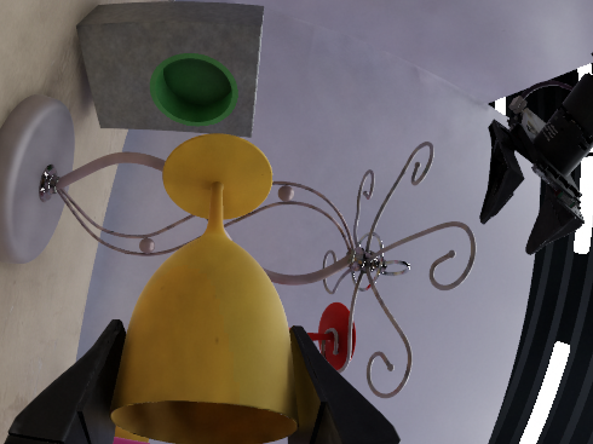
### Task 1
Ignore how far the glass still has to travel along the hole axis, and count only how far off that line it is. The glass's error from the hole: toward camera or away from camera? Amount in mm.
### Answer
Toward camera, 31.3 mm.
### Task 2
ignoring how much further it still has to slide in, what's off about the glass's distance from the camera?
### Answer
it's too close
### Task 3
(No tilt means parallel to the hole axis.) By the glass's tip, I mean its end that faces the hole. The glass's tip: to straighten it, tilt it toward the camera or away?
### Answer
Toward, by 7°.
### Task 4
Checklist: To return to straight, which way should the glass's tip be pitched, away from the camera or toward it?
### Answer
The tip should be pitched 7° toward the camera.
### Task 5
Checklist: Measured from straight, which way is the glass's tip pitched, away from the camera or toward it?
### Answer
The tip is pitched 7° away from the camera.
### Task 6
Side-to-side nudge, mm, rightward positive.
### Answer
-37.6 mm
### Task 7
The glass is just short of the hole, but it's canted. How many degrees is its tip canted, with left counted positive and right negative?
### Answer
+4°
